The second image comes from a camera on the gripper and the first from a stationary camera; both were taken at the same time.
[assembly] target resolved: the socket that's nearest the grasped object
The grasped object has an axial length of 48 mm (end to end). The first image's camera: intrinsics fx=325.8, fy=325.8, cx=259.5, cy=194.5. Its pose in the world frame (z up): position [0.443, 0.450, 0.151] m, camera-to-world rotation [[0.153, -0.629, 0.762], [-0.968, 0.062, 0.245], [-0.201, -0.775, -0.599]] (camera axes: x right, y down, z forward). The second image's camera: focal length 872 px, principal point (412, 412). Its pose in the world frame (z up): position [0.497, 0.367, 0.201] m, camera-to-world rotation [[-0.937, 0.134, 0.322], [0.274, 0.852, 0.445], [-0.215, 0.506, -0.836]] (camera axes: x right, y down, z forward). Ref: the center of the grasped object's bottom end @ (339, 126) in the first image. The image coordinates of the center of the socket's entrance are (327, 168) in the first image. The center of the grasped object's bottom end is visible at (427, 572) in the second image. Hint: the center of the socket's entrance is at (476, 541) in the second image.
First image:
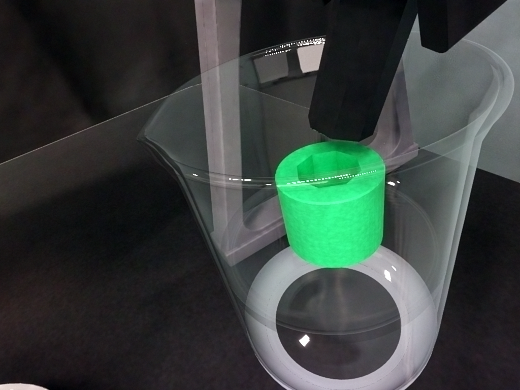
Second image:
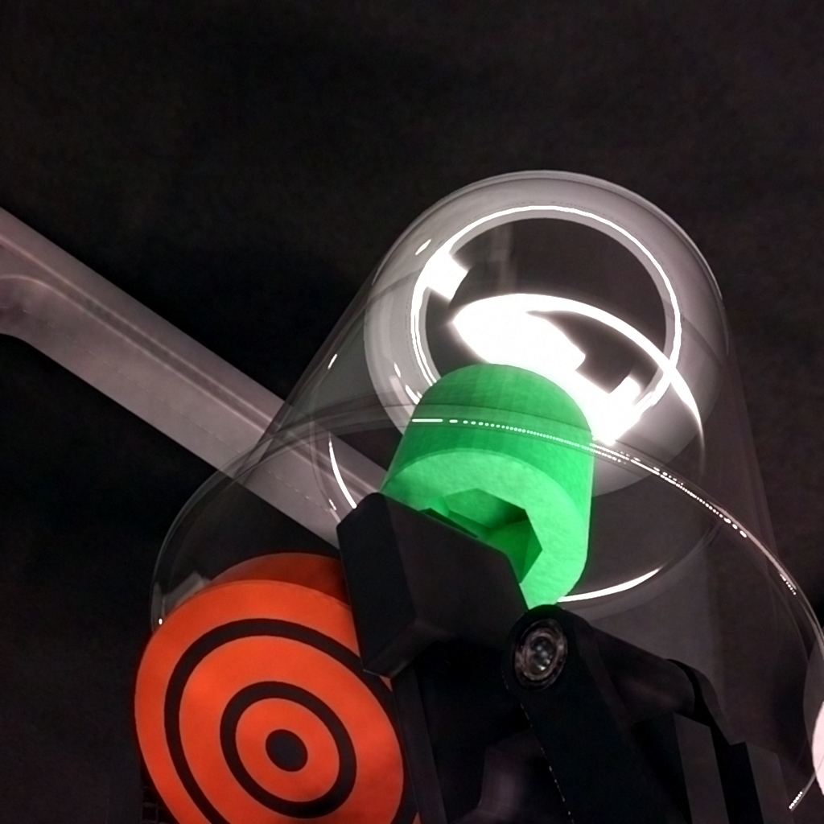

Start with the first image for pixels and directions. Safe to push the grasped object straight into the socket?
Not yet. Tilt the grasped object's tail end 18 deg to the left, pivoting on its leading end. Move the grasped object 4.8 mm to the left and 4.7 mm nearer to the camera. Then guide it straight in.
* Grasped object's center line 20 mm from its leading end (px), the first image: (357, 63)
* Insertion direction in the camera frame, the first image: [0.20, 0.78, 0.60]
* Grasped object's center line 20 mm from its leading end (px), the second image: (381, 630)
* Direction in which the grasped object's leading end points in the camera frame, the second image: [0.32, -0.22, 0.92]
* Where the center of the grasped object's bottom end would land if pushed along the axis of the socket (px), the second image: (442, 522)
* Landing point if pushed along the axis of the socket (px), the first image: (341, 159)
